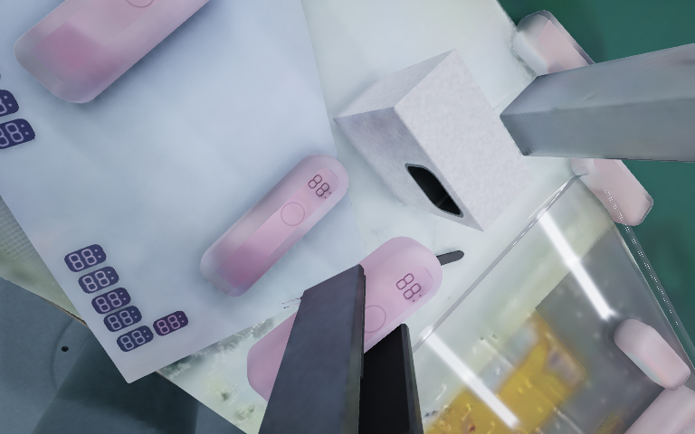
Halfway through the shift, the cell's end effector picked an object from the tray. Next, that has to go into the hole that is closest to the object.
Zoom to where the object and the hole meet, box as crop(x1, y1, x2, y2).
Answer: crop(200, 54, 580, 434)
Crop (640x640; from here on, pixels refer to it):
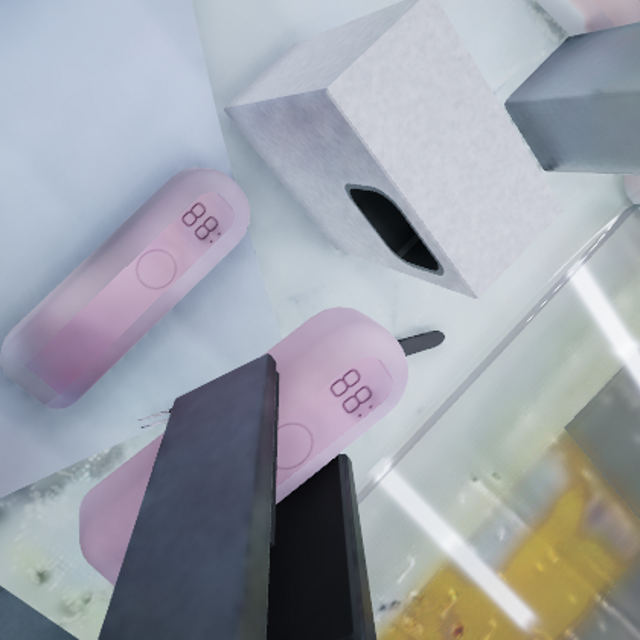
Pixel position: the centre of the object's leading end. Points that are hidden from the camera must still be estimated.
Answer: (387, 334)
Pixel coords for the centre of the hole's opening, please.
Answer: (392, 229)
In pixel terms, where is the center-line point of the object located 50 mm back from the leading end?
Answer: (243, 447)
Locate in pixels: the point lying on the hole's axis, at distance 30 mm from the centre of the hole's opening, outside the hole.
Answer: (319, 301)
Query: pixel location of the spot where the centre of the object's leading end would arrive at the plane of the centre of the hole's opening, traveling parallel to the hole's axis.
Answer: (445, 274)
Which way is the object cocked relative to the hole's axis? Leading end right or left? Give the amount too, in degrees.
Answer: right, 7°
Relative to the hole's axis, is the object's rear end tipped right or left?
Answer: left
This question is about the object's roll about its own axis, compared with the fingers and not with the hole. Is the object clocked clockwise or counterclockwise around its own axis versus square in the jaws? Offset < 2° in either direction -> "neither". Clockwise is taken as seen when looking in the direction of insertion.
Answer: neither
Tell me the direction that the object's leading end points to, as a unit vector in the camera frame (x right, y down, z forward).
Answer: [0.79, -0.61, 0.07]
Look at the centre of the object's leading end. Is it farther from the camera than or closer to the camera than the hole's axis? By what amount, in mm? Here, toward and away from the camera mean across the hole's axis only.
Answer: closer, 2.2 mm
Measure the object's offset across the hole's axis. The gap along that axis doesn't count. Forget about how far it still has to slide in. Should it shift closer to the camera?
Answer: No
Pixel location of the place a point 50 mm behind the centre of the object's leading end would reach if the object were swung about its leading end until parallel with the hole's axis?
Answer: (257, 465)
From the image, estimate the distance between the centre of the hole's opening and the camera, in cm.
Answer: 18.2 cm
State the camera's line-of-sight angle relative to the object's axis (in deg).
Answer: 79°
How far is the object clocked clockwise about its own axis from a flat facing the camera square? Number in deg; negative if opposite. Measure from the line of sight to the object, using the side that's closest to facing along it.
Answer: 34
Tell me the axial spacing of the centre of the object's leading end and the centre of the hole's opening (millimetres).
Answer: 23.7 mm
